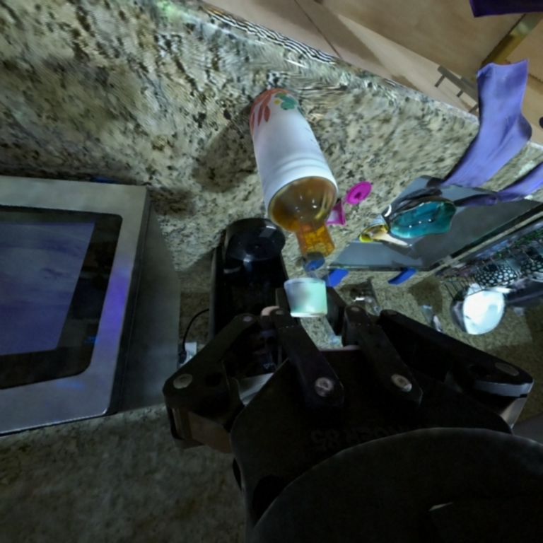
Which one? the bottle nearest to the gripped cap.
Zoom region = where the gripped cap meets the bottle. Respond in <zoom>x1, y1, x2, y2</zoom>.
<zoom>250, 210, 380, 340</zoom>
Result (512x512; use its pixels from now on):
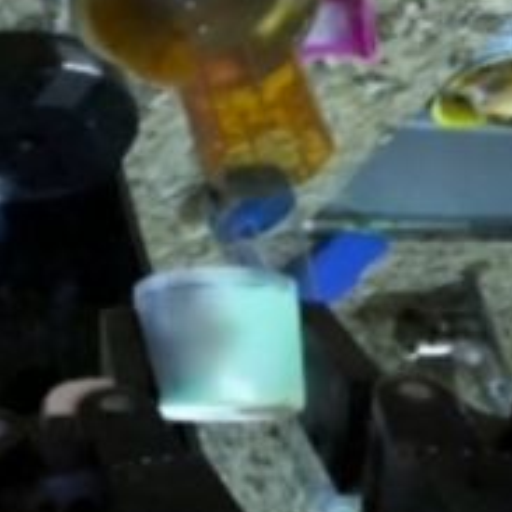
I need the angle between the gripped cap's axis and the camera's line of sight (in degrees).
75 deg
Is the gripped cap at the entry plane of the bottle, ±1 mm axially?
No
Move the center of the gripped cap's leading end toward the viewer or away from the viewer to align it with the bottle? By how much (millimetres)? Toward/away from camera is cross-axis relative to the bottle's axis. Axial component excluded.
Toward, 6 mm
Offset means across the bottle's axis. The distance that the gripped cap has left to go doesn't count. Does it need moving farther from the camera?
No.
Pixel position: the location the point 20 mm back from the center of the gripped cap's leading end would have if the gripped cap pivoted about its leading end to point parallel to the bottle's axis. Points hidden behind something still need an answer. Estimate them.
(239, 382)
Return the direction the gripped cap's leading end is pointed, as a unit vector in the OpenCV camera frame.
[0.02, -0.95, 0.32]
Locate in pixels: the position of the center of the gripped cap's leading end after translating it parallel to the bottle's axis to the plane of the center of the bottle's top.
(191, 201)
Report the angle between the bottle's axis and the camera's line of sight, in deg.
60 deg
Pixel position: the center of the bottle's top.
(269, 163)
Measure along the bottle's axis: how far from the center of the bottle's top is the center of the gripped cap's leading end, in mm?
20 mm
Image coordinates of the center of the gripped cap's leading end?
(214, 287)
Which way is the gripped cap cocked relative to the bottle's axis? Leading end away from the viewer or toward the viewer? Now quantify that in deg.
Toward, 6 deg
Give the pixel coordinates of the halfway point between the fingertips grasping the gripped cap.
(207, 347)
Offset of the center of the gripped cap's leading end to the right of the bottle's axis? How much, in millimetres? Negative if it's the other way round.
-17
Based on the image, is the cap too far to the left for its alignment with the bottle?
Yes
